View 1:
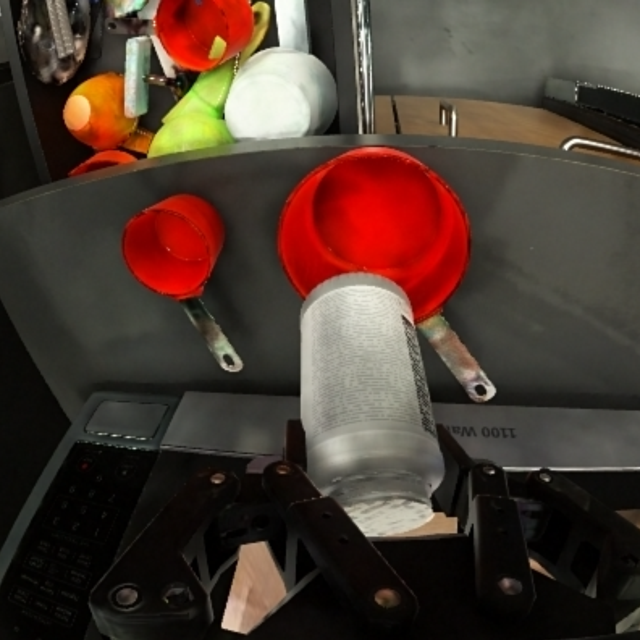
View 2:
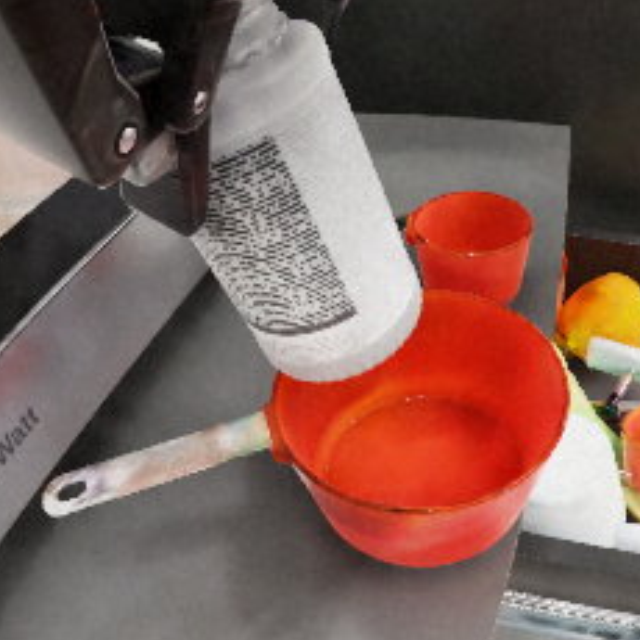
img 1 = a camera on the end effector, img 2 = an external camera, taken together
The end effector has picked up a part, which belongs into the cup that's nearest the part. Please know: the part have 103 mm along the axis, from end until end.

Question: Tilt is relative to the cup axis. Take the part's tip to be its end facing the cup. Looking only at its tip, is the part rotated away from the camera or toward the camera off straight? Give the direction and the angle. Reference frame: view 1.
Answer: Toward the camera, 10°
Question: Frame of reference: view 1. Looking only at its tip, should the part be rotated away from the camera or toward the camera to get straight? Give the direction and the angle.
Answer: Away from the camera, 10°
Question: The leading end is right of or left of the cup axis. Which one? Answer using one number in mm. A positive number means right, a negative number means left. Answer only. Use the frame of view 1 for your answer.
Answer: -5.8
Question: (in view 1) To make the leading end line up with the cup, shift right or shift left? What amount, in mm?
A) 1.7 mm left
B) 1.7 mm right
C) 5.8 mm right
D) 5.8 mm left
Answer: C
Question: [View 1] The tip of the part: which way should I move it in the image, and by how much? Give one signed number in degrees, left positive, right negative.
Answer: -9°
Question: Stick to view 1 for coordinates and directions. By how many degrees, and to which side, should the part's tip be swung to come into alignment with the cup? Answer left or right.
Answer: 9 degrees, right
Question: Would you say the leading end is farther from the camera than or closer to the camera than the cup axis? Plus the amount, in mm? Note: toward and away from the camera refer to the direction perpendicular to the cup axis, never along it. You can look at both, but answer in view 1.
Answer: Farther, 27.2 mm
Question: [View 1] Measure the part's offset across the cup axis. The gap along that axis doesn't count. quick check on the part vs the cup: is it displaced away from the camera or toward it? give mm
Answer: away from the camera, 27.2 mm
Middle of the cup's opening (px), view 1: (374, 249)
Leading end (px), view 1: (355, 311)
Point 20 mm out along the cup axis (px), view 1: (372, 269)
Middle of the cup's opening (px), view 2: (418, 383)
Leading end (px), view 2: (343, 320)
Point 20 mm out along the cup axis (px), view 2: (416, 335)
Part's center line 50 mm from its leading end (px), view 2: (280, 195)
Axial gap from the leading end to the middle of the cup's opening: 13.4 mm
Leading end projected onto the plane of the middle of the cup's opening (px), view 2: (348, 351)
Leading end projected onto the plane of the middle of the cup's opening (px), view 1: (357, 296)
